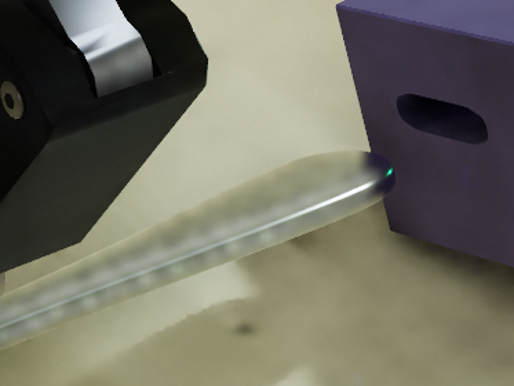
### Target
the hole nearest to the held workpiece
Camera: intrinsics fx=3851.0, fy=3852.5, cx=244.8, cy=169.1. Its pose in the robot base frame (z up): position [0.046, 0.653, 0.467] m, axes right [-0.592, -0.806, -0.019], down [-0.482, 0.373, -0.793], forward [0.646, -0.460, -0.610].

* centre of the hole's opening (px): (441, 118)
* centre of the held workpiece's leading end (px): (379, 161)
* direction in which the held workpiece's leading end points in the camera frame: [0.81, -0.34, 0.48]
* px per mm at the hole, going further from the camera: 3.0
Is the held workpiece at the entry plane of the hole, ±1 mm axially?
no
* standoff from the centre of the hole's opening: 10 mm
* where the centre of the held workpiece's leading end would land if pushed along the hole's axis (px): (428, 138)
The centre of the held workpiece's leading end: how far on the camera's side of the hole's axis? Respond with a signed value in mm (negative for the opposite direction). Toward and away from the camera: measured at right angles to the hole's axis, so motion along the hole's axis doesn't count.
-7
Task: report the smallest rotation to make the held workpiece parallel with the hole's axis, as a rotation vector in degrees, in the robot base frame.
[-2, 0, 0]
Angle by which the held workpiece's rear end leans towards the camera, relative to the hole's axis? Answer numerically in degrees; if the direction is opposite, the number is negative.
1
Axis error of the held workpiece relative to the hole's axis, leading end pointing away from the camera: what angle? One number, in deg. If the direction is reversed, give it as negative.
1
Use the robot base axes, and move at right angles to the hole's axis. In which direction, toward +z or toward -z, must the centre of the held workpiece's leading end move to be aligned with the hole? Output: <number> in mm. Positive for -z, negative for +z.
-6
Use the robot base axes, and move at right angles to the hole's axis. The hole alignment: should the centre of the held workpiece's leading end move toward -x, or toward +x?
-x
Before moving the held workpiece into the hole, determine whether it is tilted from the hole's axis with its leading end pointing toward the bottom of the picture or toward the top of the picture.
down
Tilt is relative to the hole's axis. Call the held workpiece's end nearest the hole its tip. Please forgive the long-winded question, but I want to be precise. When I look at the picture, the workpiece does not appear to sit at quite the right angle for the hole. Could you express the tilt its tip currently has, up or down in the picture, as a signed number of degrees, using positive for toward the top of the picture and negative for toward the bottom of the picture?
-2°
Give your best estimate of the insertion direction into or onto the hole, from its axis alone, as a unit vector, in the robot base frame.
[0.00, -1.00, 0.00]
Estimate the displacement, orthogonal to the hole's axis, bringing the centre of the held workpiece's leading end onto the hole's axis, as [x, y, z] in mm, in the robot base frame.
[-3.5, 0.0, 6.3]
